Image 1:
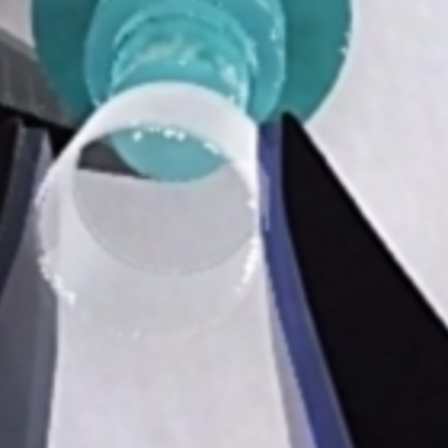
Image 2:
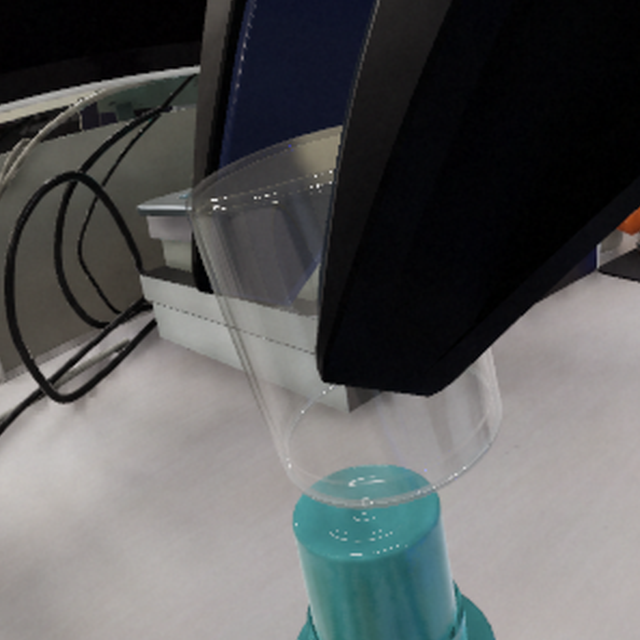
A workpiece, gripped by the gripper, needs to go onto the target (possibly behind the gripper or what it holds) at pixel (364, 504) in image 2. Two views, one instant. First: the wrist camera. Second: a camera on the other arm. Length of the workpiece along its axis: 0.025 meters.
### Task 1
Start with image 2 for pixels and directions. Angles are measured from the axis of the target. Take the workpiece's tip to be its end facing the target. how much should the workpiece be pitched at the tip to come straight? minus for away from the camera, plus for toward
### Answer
+6°
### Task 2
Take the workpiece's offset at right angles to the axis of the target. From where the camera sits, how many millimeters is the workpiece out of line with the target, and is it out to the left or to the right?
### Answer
3 mm, to the right
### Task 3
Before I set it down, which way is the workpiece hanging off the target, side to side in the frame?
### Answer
Right
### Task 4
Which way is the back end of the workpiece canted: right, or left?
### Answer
It's canted left.
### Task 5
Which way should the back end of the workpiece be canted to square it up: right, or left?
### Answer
It should be canted right.
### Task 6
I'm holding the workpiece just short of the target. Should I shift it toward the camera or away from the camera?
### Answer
I should shift it toward the camera.
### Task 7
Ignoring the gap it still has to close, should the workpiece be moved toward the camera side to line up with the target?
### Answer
Yes
